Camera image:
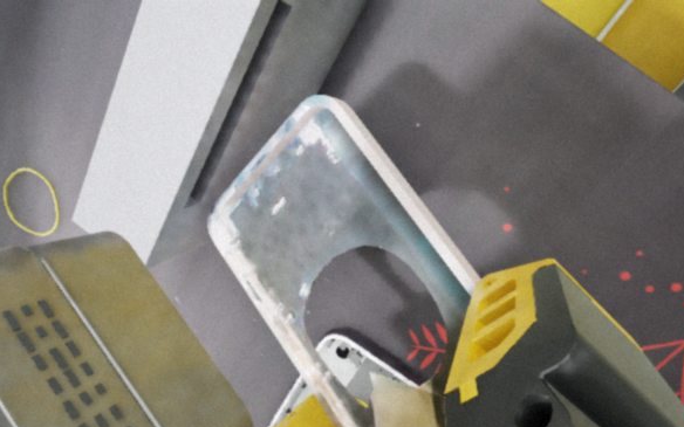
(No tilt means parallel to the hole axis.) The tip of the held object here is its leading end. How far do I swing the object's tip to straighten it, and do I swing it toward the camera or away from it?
5°, toward the camera
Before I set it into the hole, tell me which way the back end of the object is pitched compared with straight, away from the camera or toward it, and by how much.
Toward the camera by 5°
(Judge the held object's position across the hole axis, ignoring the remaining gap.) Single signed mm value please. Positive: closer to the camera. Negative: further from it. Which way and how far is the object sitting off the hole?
-16.1
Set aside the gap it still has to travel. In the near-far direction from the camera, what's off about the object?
It's too far from the camera.
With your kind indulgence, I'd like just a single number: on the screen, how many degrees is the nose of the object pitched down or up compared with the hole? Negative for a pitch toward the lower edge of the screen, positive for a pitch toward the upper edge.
+17°
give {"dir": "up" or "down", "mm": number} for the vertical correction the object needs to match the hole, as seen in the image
{"dir": "up", "mm": 6.8}
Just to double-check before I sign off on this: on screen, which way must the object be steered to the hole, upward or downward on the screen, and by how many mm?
Upward, 6.8 mm
